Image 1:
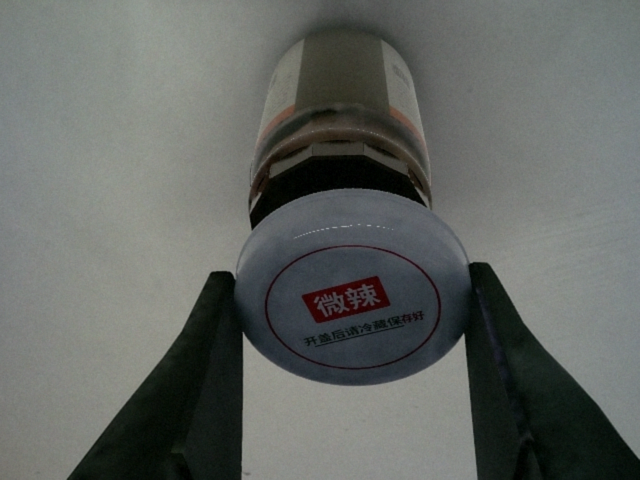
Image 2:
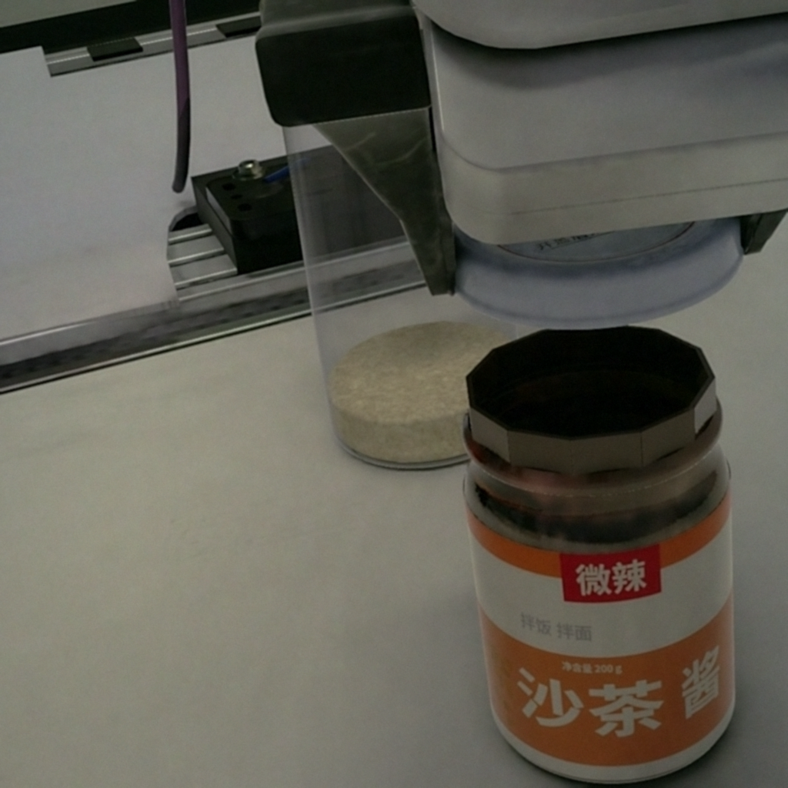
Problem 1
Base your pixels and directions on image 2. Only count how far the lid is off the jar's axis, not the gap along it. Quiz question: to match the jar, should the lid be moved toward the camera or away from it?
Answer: Toward it
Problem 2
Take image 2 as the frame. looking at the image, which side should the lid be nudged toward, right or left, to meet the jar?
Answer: left
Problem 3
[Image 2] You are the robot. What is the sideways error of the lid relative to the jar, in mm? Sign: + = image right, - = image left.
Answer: +3.2 mm
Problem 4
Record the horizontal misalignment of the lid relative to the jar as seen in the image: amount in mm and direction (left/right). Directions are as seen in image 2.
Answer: 3.2 mm right
